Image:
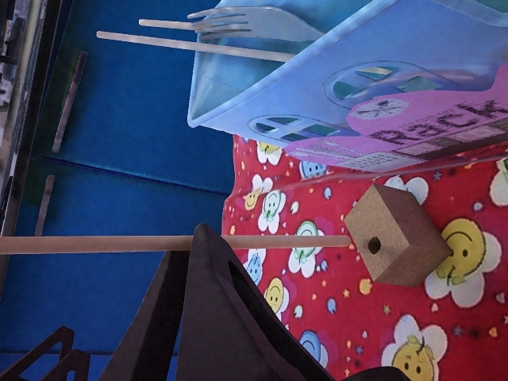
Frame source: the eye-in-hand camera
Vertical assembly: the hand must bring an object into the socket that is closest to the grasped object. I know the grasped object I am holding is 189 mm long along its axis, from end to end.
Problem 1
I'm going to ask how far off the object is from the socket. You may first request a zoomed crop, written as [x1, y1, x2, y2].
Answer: [320, 200, 430, 310]
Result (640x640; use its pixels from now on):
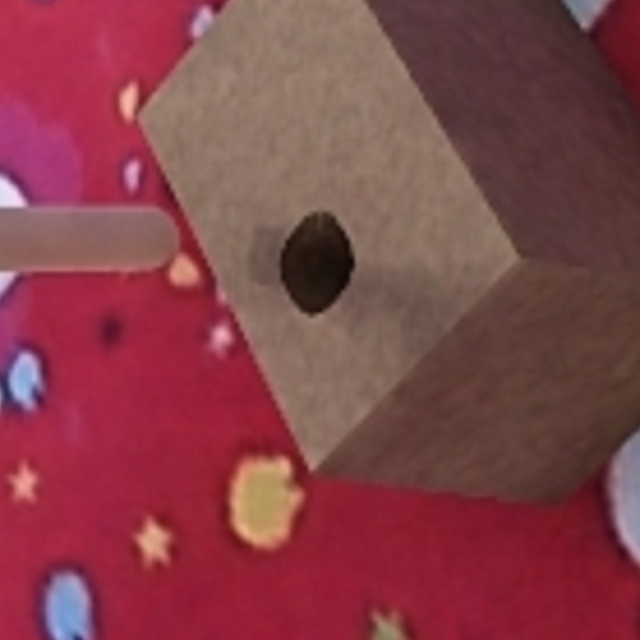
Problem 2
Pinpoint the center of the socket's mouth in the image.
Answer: (316, 262)
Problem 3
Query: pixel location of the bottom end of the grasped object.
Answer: (157, 237)
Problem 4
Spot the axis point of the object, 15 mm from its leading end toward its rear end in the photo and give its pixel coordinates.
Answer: (63, 238)
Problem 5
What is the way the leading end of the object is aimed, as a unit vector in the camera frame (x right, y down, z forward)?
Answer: [0.65, 0.08, 0.75]
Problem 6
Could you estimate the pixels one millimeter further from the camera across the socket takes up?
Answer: 8.4
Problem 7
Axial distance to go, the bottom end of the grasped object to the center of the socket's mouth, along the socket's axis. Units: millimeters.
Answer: 11.4 mm
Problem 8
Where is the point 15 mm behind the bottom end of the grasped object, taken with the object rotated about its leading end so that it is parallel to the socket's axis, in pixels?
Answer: (13, 212)
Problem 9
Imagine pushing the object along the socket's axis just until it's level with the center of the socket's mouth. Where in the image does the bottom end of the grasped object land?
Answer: (260, 255)
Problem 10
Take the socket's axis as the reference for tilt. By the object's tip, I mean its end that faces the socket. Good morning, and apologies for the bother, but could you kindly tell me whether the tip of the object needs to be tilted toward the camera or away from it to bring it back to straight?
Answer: Toward
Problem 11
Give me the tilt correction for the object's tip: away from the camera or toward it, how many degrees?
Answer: Toward the camera, 22°
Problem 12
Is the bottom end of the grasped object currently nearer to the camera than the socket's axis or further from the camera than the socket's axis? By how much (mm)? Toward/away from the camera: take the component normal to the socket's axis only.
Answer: 6.8 mm further
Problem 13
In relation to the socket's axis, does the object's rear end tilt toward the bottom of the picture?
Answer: Yes
